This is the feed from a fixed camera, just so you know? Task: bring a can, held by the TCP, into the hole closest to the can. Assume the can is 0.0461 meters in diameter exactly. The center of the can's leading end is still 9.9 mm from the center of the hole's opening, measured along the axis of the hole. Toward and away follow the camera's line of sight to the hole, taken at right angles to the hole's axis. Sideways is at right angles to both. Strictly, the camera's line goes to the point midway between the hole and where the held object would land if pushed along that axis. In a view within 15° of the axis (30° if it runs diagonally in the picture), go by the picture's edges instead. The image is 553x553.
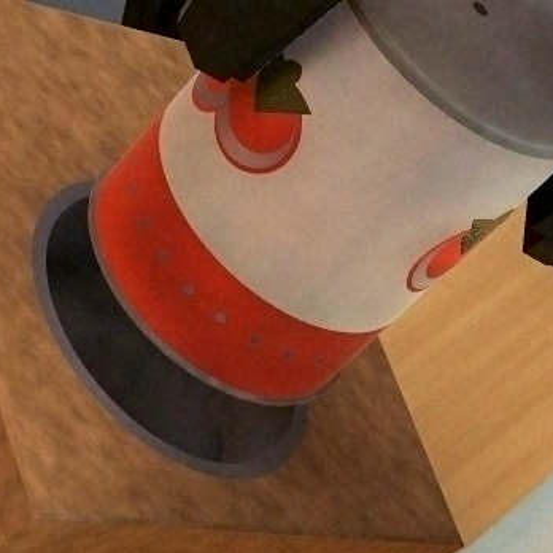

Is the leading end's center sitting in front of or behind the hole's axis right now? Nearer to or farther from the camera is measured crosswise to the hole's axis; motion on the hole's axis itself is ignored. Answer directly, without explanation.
behind
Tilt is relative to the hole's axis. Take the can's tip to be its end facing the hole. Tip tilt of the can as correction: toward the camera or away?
As correction, the tip should be tilted 2° toward the camera.
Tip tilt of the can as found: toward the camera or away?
As found, the tip is tilted 2° away from the camera.
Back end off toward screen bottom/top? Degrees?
Toward screen top, 4°
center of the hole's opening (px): (174, 325)
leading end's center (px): (219, 275)
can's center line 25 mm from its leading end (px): (321, 171)
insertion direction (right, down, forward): [-0.60, 0.52, 0.61]
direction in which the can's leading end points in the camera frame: [-0.54, 0.56, 0.63]
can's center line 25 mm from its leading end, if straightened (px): (332, 178)
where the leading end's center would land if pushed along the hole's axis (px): (177, 311)
